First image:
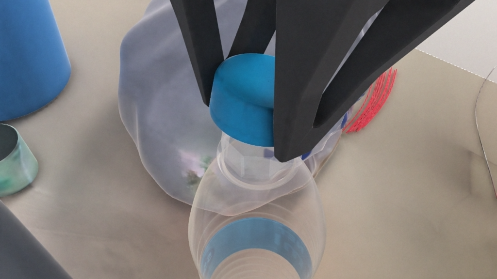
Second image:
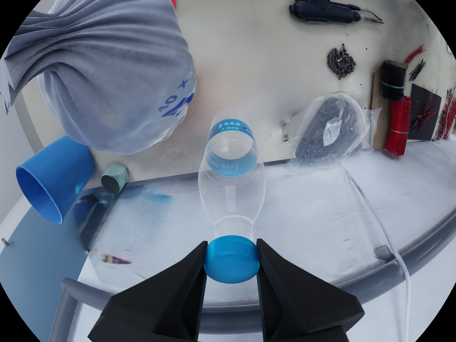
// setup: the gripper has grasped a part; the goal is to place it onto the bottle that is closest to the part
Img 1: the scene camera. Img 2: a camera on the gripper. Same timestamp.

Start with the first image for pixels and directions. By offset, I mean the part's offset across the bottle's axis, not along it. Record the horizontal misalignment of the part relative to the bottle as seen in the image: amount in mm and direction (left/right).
0.7 mm left
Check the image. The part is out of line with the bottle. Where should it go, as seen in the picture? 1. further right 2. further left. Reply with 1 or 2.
1
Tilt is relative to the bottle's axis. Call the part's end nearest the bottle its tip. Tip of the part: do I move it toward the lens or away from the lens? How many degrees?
Away from the lens, 9.1°
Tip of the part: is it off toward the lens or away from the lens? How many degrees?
Toward the lens, 9.1°
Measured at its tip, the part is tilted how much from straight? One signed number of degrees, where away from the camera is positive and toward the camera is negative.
-9.1°
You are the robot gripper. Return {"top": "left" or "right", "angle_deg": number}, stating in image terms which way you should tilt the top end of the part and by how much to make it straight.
{"top": "left", "angle_deg": 10.3}
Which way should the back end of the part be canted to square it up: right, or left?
It should be canted left.
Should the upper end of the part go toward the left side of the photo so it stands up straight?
Yes
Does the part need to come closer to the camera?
Yes.
